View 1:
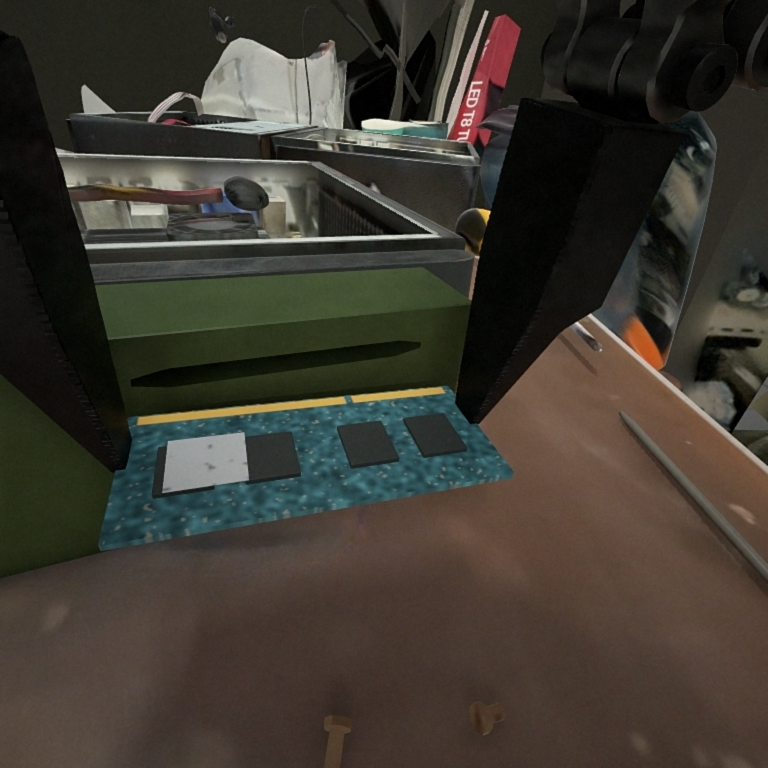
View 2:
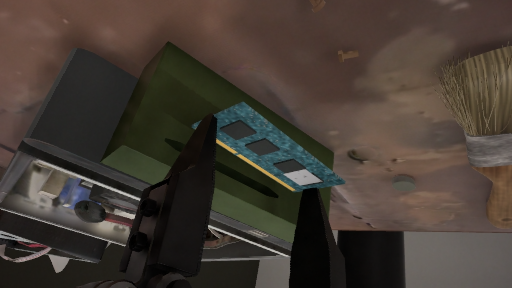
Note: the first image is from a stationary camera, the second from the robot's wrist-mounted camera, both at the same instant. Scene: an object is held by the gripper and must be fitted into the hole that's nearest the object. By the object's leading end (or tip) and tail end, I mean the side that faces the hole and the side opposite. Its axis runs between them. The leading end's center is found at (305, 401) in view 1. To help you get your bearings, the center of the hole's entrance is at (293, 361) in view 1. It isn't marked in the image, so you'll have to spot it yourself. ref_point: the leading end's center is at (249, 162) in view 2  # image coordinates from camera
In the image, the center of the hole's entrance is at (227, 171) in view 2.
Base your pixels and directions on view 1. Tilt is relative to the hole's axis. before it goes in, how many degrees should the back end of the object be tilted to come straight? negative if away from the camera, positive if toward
-2°

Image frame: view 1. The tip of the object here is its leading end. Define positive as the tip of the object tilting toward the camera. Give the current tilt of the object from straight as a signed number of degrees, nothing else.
-2

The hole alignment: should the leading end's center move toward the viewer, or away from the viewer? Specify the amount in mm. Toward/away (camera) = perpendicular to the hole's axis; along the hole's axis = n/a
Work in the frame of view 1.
toward, 1 mm

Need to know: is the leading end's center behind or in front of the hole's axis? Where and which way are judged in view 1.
behind

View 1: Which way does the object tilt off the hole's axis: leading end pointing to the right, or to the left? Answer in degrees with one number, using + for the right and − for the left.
6

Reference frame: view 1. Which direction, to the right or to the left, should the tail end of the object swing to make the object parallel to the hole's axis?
right
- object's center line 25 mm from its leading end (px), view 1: (329, 485)
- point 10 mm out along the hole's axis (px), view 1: (304, 383)
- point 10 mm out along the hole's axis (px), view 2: (239, 166)
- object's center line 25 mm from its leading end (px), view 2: (291, 151)
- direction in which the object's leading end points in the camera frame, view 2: [-0.72, 0.23, 0.66]
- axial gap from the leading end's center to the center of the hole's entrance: 15 mm
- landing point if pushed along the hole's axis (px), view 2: (230, 169)
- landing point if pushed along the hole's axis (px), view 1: (288, 367)

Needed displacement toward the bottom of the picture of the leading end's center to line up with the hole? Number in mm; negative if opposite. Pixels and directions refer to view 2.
0

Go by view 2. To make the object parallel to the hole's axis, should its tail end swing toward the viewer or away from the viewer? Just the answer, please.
toward

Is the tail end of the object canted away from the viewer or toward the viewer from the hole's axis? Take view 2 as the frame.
away
